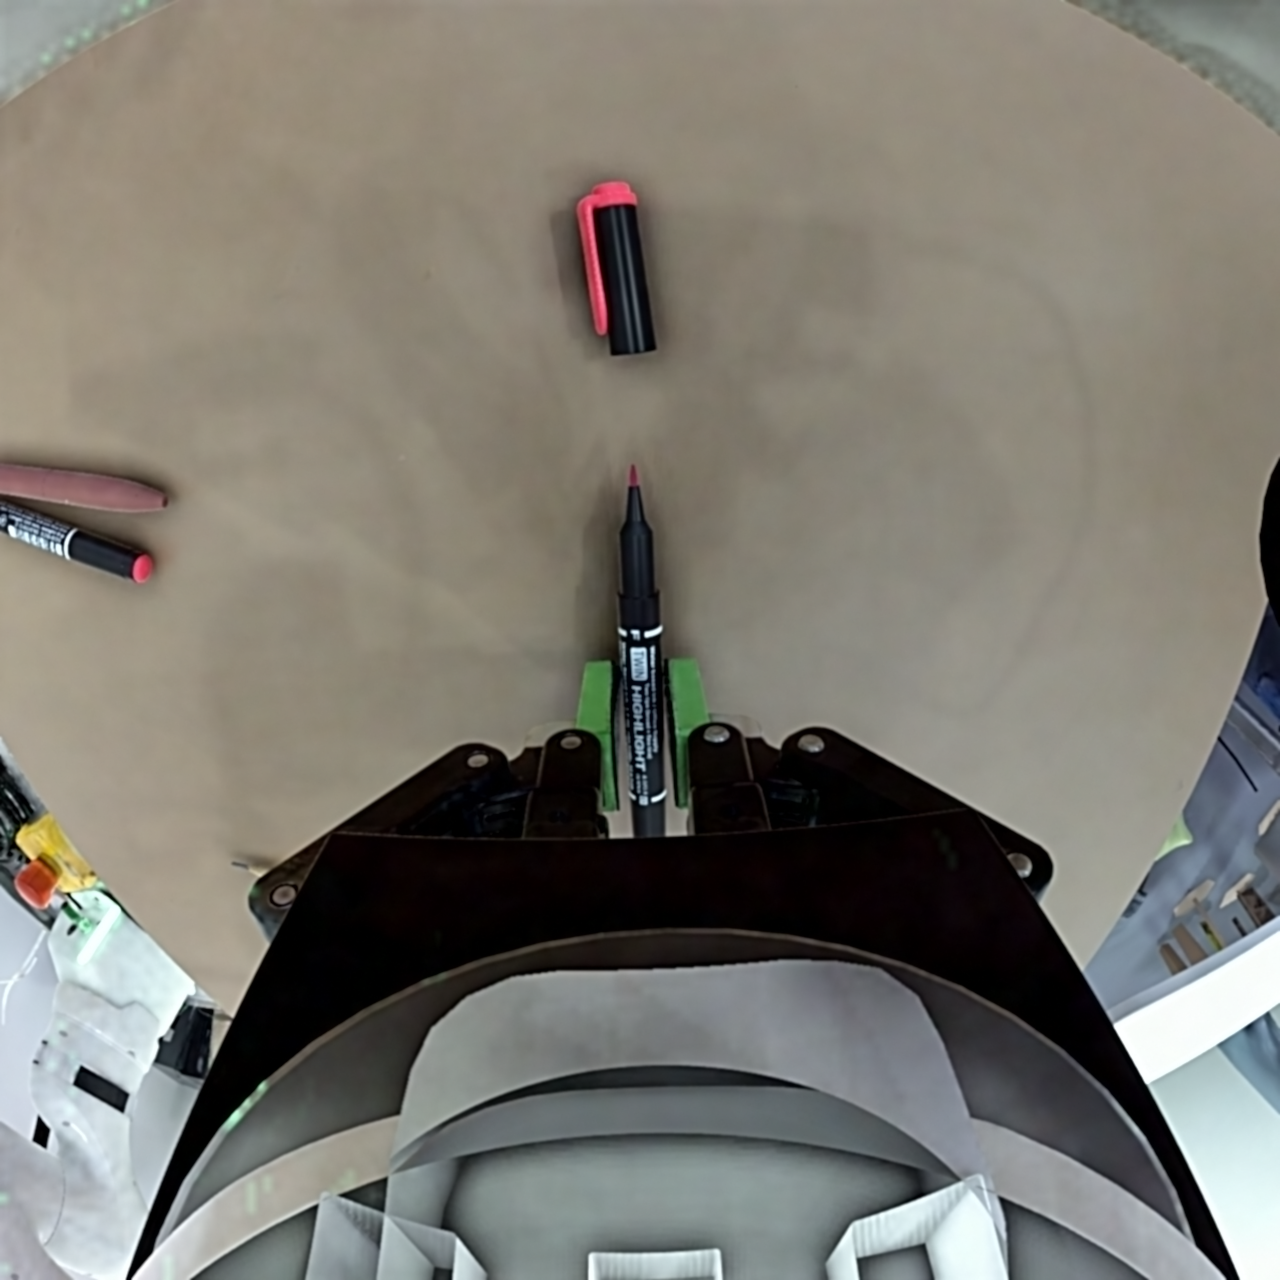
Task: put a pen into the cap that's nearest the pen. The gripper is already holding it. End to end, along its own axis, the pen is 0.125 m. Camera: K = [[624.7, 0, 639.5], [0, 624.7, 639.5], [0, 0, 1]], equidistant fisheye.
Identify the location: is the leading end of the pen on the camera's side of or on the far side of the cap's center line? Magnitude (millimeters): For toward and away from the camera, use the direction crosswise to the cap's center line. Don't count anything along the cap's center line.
Hard to tell from this view: probably between 13.0 mm to the camera's side and 3.0 mm to the far side. I'd look again from closer, or from another side.
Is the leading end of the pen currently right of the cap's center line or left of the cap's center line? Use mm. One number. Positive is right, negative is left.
-3.7
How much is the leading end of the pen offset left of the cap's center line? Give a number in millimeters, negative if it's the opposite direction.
3.7
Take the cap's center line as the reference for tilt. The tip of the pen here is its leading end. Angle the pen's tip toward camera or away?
toward
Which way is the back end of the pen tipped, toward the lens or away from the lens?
Toward the lens
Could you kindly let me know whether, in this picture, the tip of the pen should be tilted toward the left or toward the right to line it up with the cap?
The tip should be tilted toward the left.
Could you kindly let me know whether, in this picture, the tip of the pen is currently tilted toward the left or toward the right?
The tip is tilted toward the right.
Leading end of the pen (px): (632, 464)
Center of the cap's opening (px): (633, 352)
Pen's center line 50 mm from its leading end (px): (641, 660)
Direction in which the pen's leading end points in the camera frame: [-0.04, -0.92, -0.38]
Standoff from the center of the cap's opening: 25.9 mm
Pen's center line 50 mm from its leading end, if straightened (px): (657, 647)
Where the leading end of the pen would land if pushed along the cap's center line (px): (617, 355)
